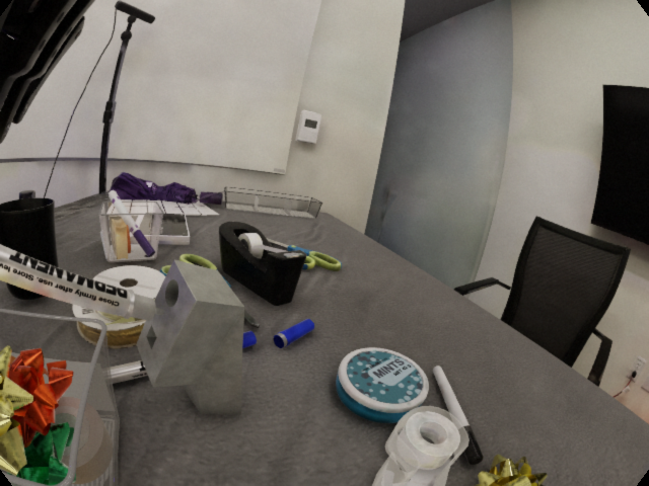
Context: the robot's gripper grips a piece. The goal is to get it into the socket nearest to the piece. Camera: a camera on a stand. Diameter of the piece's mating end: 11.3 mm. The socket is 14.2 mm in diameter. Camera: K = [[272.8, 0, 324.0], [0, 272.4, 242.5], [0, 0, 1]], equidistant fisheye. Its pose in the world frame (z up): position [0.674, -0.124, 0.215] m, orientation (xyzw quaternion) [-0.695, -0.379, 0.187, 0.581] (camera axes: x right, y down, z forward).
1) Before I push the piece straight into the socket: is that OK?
Not yet. Tilt the piece's tail end 4° toward the bottom of the picture and 3° away from the viewer, pivoting on its leading end. Shift the piece 10.4 mm toward the top of the picture and 3.2 mm toward the viewer. Then slide it straight in.
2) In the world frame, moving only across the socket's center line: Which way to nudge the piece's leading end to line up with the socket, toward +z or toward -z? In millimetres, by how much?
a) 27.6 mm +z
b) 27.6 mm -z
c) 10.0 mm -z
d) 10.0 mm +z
d
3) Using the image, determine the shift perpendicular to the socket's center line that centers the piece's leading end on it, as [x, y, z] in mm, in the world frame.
[-2.0, 3.6, 10.0]
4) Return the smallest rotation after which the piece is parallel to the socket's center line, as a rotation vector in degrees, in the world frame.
[5, 1, -1]
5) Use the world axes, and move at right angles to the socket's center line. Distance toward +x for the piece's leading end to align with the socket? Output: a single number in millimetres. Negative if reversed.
-2.0
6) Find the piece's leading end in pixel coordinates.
[163, 312]
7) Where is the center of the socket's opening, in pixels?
[171, 293]
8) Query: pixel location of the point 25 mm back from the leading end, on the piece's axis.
[121, 302]
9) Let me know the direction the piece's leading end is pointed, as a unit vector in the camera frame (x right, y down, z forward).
[0.43, 0.33, 0.84]
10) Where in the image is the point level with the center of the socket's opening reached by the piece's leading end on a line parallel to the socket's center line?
[166, 312]
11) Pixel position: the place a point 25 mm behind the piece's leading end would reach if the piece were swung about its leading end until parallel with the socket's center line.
[119, 306]
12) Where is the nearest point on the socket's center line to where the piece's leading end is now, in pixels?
[168, 292]
